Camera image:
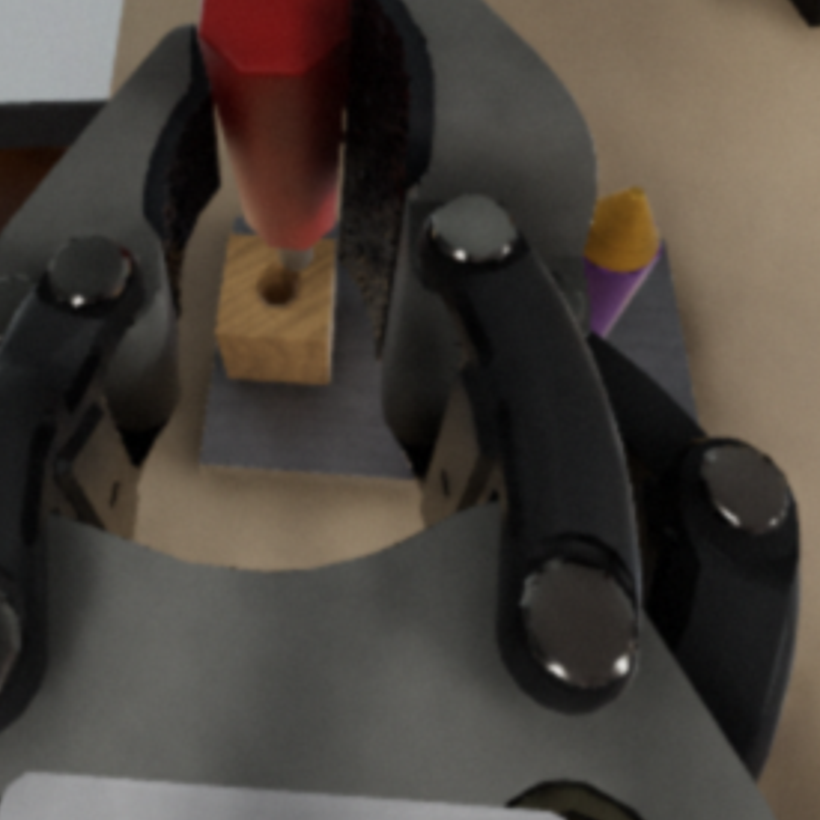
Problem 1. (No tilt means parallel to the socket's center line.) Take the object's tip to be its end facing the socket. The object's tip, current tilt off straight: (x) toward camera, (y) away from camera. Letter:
y

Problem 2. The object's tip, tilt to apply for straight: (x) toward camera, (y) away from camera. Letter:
x

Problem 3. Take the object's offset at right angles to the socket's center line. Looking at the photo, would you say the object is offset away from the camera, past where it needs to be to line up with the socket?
No

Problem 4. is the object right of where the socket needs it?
yes

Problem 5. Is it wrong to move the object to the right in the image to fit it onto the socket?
Yes

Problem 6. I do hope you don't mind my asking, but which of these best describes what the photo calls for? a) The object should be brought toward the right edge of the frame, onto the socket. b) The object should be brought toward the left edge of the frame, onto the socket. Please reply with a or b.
b
